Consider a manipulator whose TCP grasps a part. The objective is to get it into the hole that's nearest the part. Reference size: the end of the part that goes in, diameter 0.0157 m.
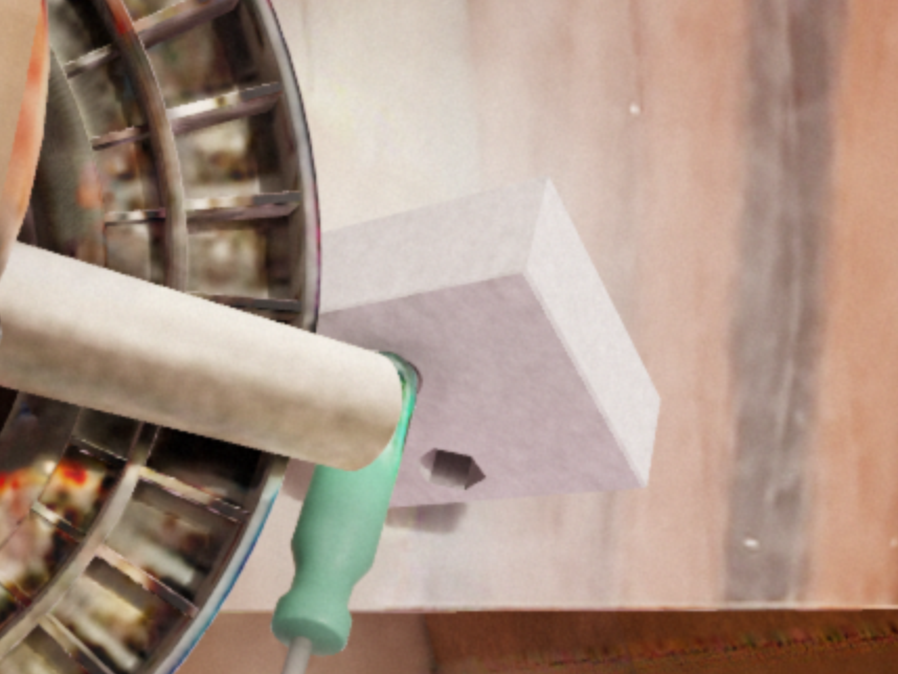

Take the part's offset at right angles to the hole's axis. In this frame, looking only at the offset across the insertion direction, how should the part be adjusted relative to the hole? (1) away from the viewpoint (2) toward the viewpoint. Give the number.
1
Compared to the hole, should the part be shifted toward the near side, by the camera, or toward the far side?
Toward the far side, 6.1 mm.
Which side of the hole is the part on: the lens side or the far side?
the lens side
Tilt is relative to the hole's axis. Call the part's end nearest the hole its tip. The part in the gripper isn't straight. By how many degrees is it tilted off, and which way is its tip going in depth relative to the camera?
3°, tip away from the camera
